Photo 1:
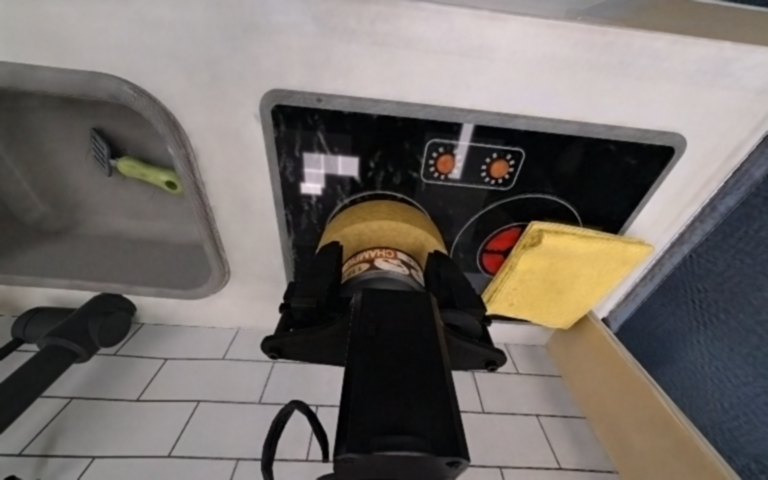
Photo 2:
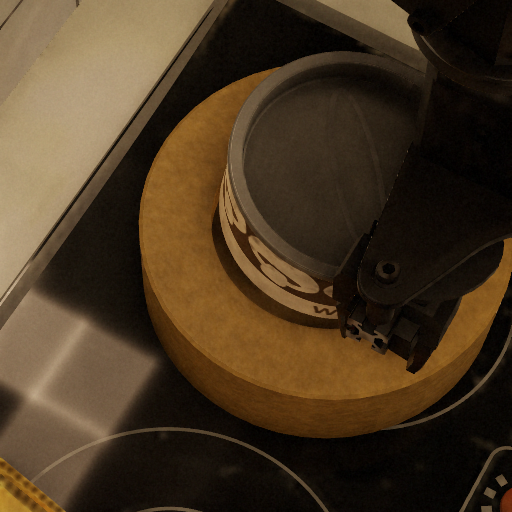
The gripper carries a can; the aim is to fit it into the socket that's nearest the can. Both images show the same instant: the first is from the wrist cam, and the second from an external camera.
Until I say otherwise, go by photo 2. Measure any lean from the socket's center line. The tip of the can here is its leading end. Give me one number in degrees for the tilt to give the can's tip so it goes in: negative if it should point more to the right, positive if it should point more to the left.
-7°
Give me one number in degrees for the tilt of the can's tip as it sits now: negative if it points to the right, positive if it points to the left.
+7°
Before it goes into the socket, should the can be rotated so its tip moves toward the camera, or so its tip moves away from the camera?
It should be rotated so its tip moves toward the camera.
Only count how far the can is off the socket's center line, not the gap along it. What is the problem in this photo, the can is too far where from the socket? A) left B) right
B
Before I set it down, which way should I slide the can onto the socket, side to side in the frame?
Left
